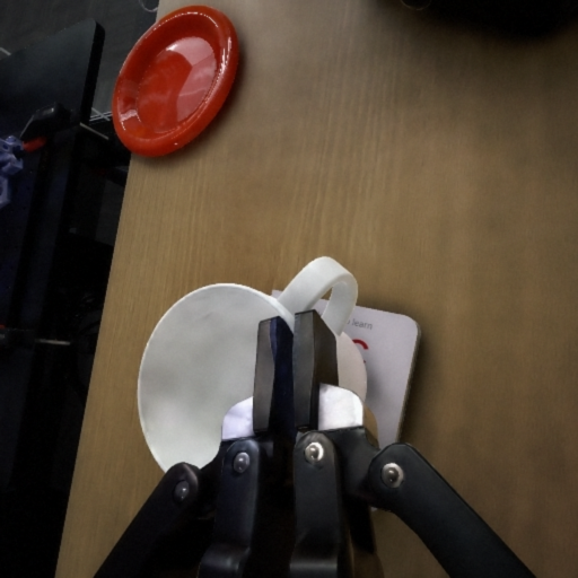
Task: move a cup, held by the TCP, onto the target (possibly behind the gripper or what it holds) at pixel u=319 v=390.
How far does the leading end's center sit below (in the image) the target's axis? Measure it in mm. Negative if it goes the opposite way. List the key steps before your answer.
Leading end at [309, 379], target at [319, 390]
Gap along the axis ≈ 11.6 mm
Pushed straight on, it lands at [317, 378]
Its miss has a component of 11.5 px up in the image
Scale that way ≈ 1.85 px/mm
Offset = 11.5 / 1.85 = 6.2 mm
=> -6.2
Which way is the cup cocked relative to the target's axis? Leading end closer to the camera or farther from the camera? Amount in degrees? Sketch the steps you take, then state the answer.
If it were straight, the cup would be seen about 24° from end-on
It's seen about 23° from end-on
Its rear end leans 24 - 23 = 1° closer to the camera, so its leading end points farther from the camera
=> 1° farther
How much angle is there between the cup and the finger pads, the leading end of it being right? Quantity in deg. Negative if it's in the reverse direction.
2
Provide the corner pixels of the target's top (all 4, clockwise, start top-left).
[271, 288], [421, 317], [379, 519], [232, 452]
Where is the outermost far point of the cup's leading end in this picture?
[258, 383]
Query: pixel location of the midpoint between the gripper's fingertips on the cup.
[298, 327]
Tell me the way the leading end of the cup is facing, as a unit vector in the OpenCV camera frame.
[0.43, 0.17, 0.89]
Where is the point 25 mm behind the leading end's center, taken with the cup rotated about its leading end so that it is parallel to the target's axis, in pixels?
[288, 380]
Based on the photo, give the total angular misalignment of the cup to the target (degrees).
1
